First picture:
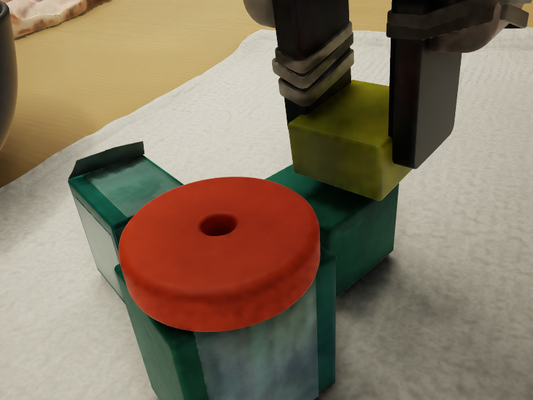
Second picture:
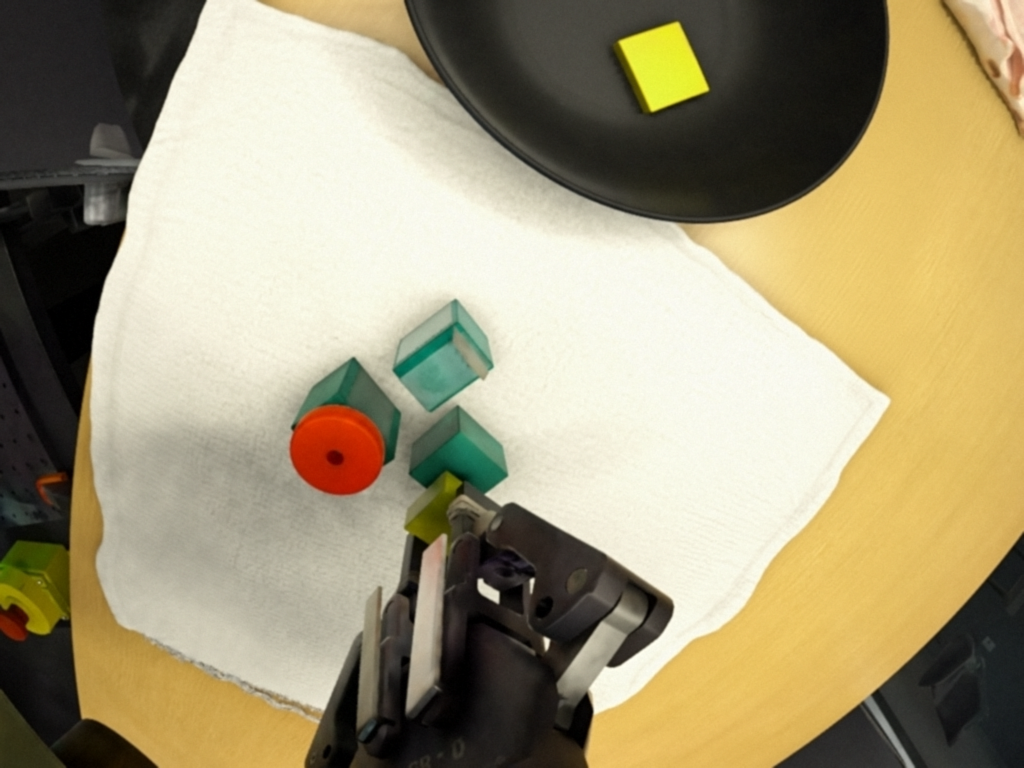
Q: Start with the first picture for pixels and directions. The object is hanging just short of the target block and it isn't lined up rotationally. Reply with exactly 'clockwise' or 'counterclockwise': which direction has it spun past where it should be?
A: counterclockwise
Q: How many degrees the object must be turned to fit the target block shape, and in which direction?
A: 5° clockwise
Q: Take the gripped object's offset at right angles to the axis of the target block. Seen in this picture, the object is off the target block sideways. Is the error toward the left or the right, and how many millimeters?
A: Toward the right, 12 mm
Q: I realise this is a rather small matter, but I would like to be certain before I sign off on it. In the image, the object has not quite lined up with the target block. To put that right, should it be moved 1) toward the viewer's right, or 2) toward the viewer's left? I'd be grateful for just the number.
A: 2
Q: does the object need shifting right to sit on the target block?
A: no
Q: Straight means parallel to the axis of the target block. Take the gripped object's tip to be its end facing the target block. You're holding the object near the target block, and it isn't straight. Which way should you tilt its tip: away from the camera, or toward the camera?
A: toward
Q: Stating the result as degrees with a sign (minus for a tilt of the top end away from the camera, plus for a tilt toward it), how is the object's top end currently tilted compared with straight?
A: +3°
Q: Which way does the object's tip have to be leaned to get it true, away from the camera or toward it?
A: Toward
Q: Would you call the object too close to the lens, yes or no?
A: Yes
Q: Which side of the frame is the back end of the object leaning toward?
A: Left
